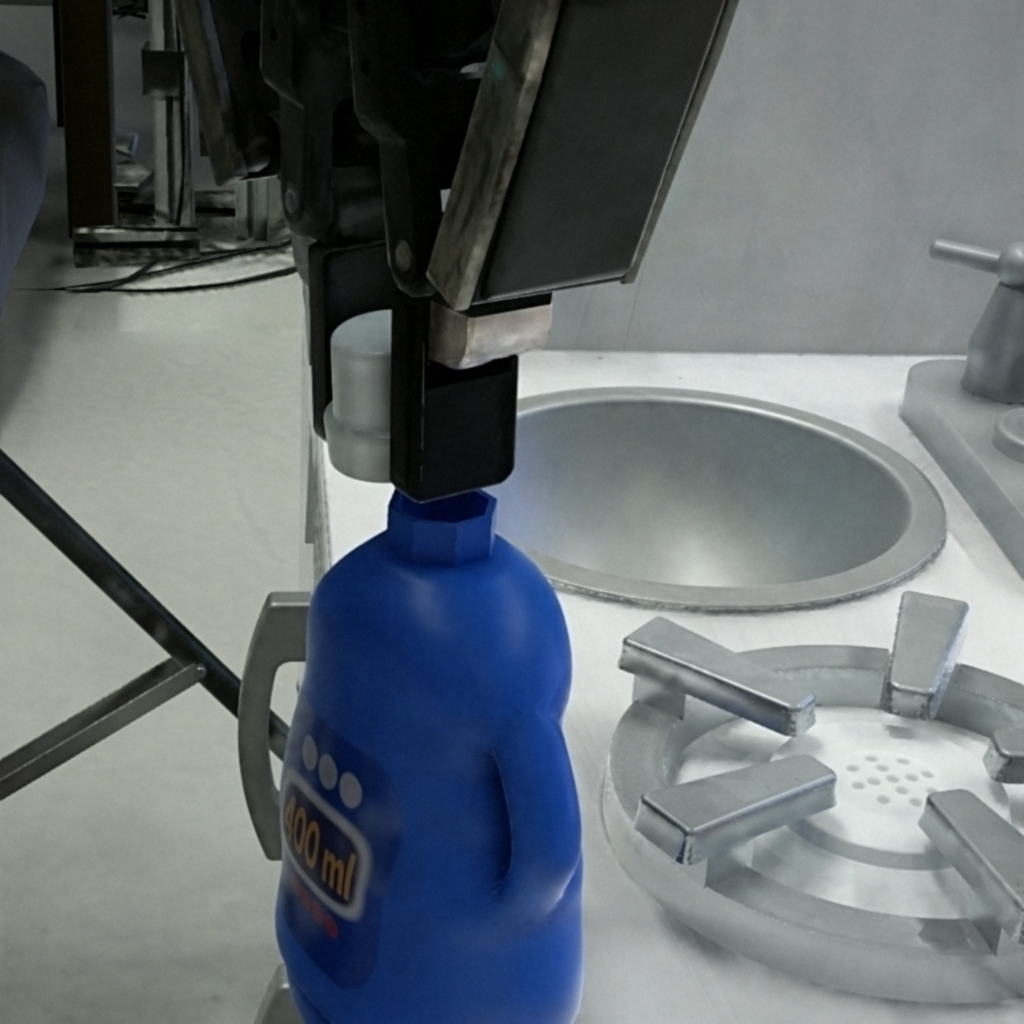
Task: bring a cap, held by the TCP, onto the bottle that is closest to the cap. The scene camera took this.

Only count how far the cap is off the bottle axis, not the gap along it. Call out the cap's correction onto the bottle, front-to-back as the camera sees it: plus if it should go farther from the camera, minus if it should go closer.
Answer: -7.0 mm
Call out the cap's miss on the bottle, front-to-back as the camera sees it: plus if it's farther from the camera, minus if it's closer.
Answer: +7.0 mm
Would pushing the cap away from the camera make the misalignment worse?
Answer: Yes
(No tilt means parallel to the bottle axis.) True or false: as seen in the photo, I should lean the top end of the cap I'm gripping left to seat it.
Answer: False
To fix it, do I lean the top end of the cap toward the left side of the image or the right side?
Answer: Right side
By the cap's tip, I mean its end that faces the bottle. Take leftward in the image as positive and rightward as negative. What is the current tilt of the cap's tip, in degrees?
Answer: -7°
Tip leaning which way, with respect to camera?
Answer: Away from the camera.
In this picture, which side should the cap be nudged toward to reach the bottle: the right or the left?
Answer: It should be nudged toward the right.
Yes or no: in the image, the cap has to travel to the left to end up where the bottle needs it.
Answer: No
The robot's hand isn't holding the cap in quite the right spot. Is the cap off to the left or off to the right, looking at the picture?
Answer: It's off to the left.
